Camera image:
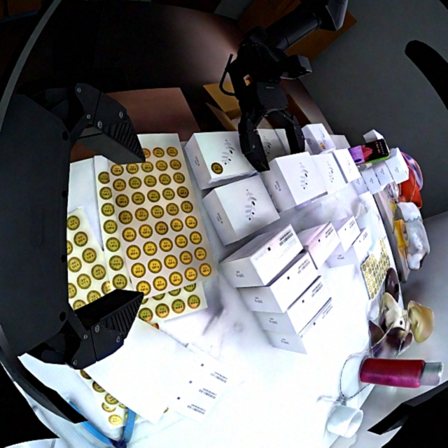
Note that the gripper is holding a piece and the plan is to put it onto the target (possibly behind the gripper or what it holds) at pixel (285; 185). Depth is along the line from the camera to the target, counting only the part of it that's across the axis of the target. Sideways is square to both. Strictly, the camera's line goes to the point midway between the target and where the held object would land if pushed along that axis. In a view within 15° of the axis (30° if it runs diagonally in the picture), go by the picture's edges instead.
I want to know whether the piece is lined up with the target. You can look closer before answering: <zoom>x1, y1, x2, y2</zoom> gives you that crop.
<zoom>230, 140, 330, 240</zoom>
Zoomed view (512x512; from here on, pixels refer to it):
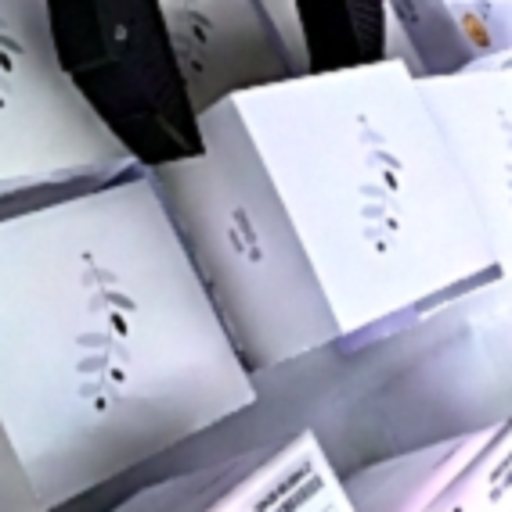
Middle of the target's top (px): [282, 233]
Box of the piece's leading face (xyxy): [150, 108, 413, 372]

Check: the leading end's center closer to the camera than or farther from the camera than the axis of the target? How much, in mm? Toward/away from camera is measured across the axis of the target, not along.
Unclear from this view: somewhere between 2.0 mm closer and 8.0 mm farther. I'd look again from closer, or from another side.
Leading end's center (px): [292, 228]
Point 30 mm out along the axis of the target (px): [337, 202]

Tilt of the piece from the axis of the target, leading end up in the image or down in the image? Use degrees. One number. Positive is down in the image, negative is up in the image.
-1

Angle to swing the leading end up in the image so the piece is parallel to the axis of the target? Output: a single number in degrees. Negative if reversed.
-1
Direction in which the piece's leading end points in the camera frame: [-0.44, 0.23, 0.87]

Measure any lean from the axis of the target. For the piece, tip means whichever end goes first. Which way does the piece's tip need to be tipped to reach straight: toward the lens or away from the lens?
Toward the lens, by 4°.

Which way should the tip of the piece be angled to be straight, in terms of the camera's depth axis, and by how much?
Toward the camera, 4°

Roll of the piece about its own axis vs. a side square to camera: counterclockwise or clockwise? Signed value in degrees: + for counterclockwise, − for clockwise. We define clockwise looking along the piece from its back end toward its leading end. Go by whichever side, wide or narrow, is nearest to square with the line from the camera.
-6
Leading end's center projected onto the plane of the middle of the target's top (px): [284, 233]
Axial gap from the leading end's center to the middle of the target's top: 4.6 mm
